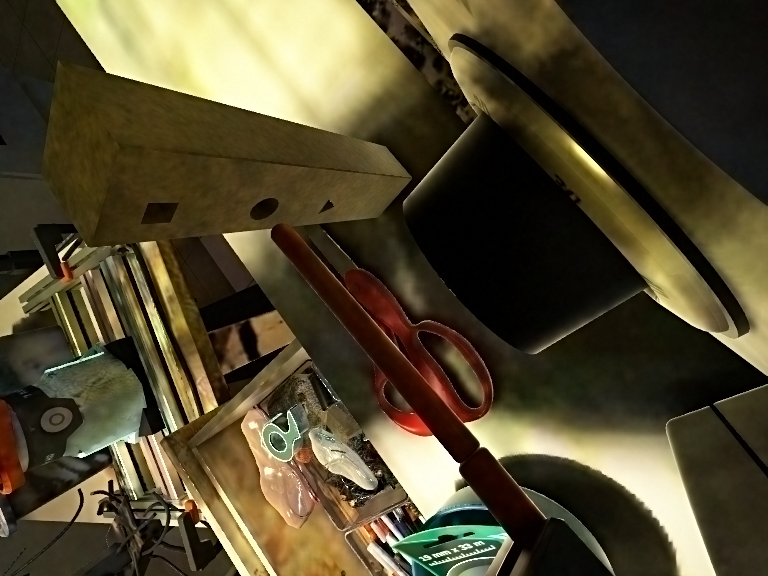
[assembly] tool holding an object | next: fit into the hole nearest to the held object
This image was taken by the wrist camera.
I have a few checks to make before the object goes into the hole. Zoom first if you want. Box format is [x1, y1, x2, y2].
[200, 170, 350, 320]
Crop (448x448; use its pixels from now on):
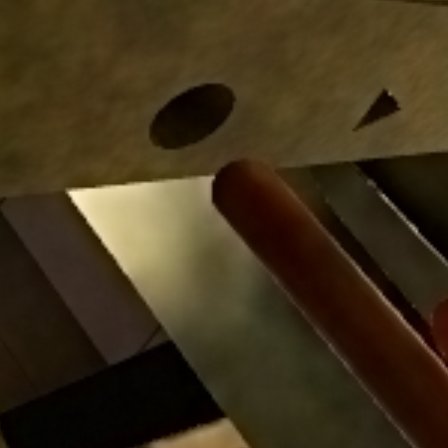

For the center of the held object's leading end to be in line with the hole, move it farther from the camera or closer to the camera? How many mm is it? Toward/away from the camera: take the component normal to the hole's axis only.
closer, 4.1 mm

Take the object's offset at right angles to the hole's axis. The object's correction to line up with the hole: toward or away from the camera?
Toward

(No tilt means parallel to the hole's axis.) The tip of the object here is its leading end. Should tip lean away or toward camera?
toward

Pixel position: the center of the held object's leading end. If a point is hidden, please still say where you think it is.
(236, 179)

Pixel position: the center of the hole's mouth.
(192, 117)

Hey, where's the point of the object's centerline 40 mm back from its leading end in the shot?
(414, 393)

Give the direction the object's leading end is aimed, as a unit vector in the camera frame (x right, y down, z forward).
[-0.63, -0.69, 0.36]

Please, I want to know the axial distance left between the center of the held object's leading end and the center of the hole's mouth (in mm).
8.3 mm

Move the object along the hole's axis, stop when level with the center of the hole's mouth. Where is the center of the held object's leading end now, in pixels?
(199, 132)

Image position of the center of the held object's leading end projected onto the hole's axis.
(230, 165)

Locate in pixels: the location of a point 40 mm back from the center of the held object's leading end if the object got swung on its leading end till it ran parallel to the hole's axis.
(418, 419)

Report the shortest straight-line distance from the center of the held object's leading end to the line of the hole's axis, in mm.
4.2 mm
